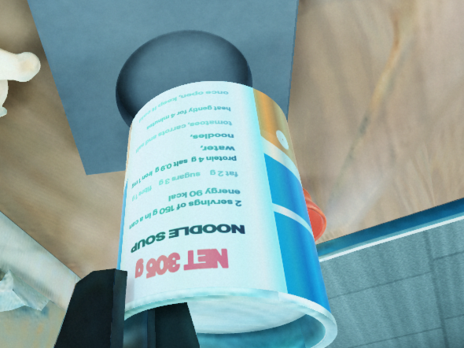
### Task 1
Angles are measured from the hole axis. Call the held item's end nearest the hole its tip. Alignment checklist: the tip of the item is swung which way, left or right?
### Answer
right
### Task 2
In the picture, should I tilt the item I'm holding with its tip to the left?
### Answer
Yes
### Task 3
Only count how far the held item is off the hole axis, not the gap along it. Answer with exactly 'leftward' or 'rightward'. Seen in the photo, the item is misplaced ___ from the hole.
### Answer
rightward
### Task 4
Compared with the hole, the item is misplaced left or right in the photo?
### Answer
Right
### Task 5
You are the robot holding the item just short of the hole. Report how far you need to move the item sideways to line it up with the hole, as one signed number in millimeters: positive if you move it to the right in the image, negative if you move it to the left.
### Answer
-6.5 mm
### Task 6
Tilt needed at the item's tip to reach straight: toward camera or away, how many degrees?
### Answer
Away, 9°
